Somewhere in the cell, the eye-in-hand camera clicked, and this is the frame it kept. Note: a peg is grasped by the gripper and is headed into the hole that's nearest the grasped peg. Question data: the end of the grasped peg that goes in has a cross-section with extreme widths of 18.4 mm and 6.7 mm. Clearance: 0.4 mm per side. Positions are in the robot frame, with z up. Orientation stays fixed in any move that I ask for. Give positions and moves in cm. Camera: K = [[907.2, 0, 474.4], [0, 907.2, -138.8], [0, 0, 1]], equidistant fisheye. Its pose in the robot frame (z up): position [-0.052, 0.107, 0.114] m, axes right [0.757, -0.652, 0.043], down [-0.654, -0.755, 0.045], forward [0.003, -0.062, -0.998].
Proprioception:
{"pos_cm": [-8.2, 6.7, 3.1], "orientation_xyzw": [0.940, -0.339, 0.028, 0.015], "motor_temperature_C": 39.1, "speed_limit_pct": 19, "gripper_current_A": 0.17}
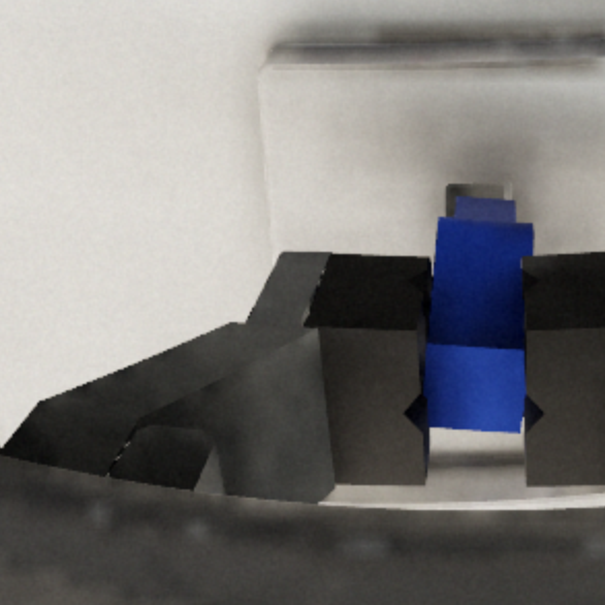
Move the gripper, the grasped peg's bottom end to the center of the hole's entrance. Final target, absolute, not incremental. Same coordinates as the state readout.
[-8.2, 6.7, 2.8]

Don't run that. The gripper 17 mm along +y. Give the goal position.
[-8.2, 8.4, 3.1]
